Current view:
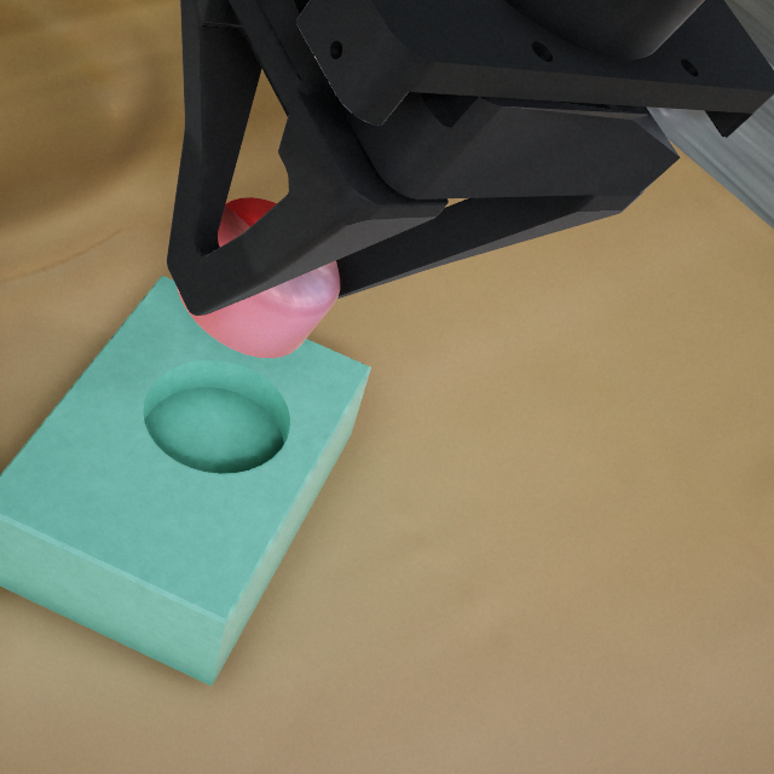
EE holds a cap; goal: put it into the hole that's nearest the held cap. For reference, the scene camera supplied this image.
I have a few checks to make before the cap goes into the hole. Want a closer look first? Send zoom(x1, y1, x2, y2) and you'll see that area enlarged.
zoom(40, 180, 420, 560)
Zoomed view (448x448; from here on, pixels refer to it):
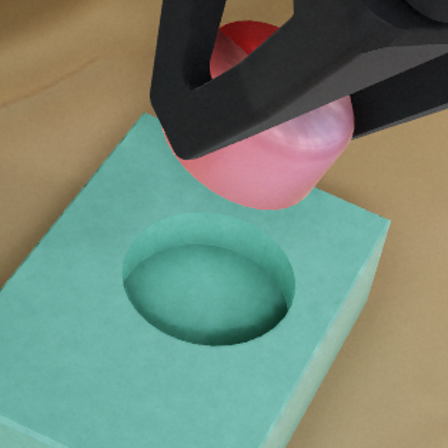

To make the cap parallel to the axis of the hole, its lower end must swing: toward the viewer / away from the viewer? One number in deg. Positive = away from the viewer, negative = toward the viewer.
1

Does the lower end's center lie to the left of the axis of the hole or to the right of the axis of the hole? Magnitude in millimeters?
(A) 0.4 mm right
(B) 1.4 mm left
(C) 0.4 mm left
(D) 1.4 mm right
D

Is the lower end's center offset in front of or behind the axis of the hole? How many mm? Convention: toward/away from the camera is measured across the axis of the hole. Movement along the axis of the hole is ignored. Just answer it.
10.8 mm behind

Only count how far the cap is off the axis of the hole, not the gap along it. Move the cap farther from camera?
No

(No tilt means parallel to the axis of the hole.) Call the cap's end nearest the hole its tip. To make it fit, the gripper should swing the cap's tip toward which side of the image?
Right

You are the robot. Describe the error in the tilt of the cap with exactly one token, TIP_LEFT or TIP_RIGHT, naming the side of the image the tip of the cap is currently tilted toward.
TIP_LEFT
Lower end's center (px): x=239, y=140
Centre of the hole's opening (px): x=209, y=276
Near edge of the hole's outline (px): x=198, y=346
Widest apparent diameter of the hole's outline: 174 px
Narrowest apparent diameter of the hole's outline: 131 px
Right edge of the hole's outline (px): x=295, y=290
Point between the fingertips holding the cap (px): x=243, y=123
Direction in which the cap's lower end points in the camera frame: [-0.52, 0.56, 0.64]
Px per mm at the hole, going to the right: 5.1
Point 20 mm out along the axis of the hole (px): x=220, y=210
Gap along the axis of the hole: 28.5 mm
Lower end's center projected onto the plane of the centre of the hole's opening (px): x=223, y=237
